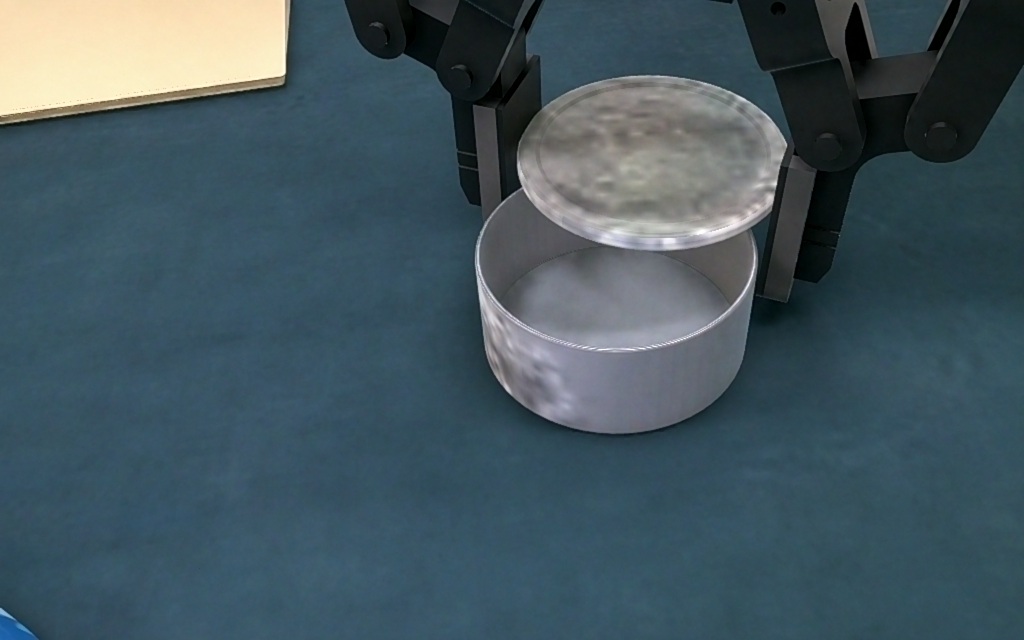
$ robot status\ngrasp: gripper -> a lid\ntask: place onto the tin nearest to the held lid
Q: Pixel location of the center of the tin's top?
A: (614, 247)

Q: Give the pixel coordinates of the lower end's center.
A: (651, 160)

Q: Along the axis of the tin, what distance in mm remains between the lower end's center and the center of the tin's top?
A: 3.1 mm

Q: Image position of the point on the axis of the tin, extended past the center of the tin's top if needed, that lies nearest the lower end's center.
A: (614, 236)

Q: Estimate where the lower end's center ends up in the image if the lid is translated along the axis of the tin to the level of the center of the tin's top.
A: (650, 172)

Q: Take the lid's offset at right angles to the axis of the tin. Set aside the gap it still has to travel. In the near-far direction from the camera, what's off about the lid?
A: It's too far from the camera.

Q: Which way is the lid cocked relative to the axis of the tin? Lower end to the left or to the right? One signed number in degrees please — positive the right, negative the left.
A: -0.9

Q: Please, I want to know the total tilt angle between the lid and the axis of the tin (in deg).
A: 1.0°
